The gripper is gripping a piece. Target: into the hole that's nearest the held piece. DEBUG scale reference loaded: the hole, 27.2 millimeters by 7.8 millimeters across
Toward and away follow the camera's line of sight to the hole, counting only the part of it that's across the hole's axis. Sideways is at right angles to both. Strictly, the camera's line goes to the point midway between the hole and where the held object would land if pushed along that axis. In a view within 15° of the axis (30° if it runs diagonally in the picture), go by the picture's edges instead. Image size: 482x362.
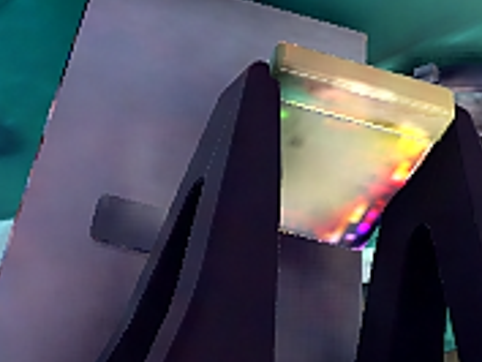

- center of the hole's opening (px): (180, 236)
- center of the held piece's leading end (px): (285, 220)
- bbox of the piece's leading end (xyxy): [204, 186, 362, 255]
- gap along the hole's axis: 12 mm
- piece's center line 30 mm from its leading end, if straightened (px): (357, 103)
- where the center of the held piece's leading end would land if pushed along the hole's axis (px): (262, 258)
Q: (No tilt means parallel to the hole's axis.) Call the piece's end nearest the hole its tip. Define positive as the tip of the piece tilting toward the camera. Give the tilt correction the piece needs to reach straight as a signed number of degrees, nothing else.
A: -3
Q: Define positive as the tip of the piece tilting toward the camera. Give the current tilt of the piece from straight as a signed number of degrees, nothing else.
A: 3
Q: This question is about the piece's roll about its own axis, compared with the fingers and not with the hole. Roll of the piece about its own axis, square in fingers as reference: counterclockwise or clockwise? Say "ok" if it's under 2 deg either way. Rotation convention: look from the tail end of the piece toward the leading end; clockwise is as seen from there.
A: clockwise
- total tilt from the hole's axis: 3 deg
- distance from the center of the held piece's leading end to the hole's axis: 13 mm
